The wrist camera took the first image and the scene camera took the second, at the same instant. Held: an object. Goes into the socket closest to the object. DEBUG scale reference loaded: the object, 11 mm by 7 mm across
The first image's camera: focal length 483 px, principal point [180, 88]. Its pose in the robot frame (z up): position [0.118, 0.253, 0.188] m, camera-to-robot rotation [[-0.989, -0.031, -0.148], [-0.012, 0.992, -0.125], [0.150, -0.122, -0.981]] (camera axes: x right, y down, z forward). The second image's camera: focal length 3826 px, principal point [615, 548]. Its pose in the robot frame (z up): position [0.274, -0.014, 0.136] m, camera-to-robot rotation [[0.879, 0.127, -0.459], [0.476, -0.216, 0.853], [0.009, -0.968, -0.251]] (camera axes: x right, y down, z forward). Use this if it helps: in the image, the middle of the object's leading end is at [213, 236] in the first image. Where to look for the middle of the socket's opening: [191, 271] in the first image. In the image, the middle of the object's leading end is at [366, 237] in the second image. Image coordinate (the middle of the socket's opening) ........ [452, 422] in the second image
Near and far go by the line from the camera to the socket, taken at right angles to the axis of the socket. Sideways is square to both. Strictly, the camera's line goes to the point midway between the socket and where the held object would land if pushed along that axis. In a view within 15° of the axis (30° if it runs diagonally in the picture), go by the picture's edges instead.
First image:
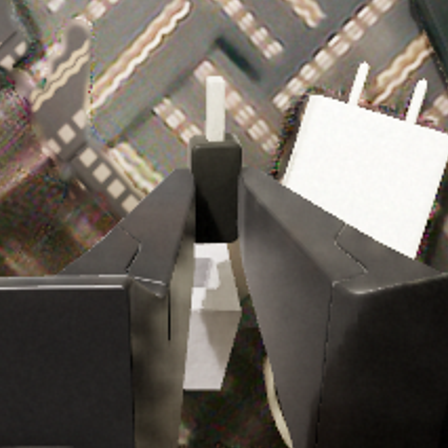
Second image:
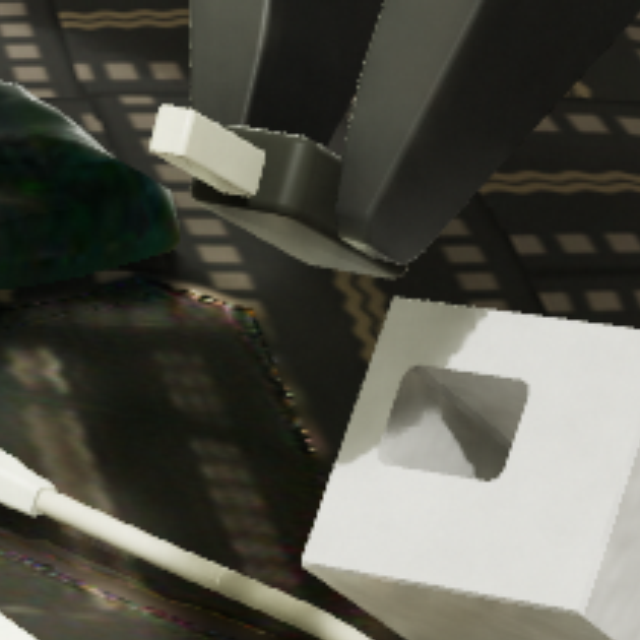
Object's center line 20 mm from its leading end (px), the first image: [214, 155]
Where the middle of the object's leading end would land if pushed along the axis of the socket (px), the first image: [198, 301]
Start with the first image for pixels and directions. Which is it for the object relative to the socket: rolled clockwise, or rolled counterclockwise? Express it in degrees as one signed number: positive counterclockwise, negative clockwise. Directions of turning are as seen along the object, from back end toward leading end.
0
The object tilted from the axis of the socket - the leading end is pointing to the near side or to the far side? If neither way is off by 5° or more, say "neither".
Near side
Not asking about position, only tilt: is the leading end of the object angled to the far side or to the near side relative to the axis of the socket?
Near side
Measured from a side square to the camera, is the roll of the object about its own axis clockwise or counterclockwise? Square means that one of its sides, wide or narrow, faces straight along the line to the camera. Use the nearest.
Counterclockwise
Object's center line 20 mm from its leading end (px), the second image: [266, 178]
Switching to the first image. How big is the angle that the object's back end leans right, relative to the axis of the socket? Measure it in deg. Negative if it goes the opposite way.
-10
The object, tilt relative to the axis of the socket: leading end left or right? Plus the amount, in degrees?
10° right
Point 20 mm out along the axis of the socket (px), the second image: [346, 335]
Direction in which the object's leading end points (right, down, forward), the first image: [0.00, 0.96, 0.28]
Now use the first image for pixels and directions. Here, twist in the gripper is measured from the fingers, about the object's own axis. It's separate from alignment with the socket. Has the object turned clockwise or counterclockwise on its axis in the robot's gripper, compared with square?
Counterclockwise
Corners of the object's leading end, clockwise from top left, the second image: [323, 190], [429, 208], [410, 284], [304, 265]
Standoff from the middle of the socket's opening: 20.7 mm
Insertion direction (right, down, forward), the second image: [0.44, 0.36, 0.82]
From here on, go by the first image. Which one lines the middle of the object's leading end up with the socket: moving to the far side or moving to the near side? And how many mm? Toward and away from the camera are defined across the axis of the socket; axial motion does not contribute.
8.6 mm to the far side
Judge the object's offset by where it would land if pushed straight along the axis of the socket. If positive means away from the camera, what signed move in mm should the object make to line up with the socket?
+8.6 mm
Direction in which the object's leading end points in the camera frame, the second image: [0.37, 0.17, 0.91]
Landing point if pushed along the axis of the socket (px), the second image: [475, 331]
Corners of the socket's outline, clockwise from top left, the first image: [163, 255], [214, 258], [220, 288], [165, 286]
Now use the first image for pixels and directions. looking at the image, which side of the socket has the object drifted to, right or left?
right
